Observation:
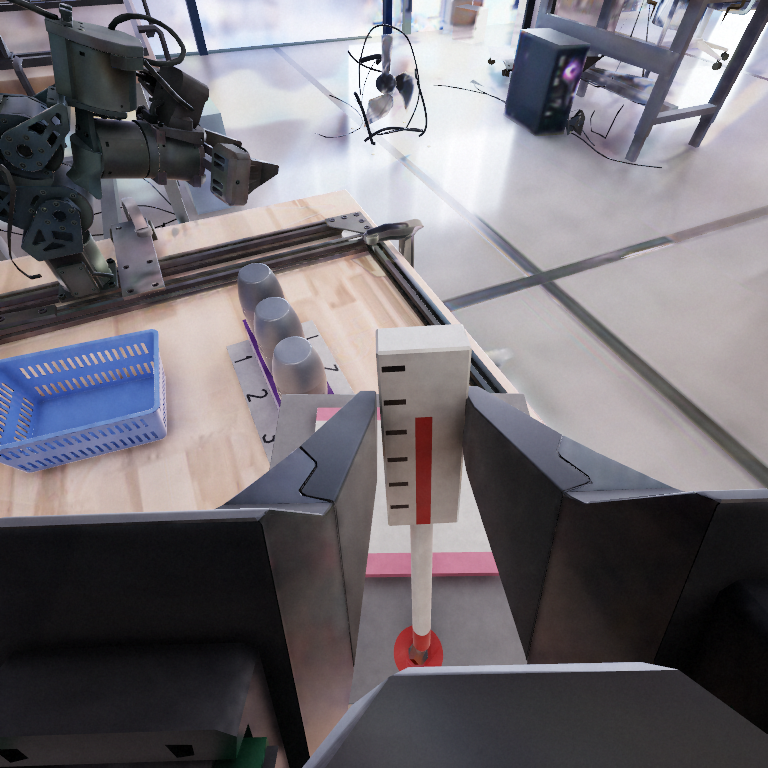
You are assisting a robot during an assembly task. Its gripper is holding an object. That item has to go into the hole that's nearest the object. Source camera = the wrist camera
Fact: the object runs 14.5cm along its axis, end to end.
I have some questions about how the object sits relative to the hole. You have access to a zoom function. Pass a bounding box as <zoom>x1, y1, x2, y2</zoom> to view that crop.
<zoom>360, 590, 460, 690</zoom>
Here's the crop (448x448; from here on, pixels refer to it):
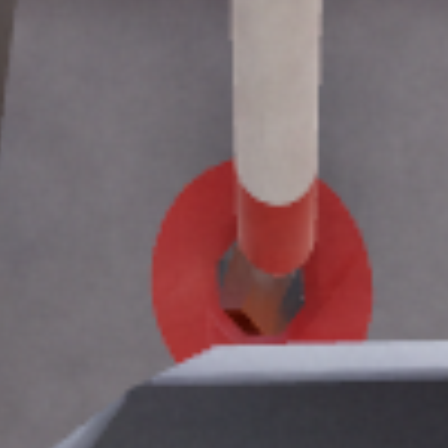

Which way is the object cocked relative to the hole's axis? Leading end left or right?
right

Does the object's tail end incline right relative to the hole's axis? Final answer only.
no

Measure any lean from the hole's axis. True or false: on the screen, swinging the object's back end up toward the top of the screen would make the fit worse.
True

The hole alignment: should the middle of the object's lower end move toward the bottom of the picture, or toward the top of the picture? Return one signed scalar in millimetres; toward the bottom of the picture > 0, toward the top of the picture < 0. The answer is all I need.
-0.4

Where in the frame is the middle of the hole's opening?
(261, 281)

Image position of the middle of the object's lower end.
(276, 252)

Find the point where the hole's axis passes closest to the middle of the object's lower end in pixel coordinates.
(276, 248)

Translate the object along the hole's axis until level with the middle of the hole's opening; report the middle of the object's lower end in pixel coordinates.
(260, 285)
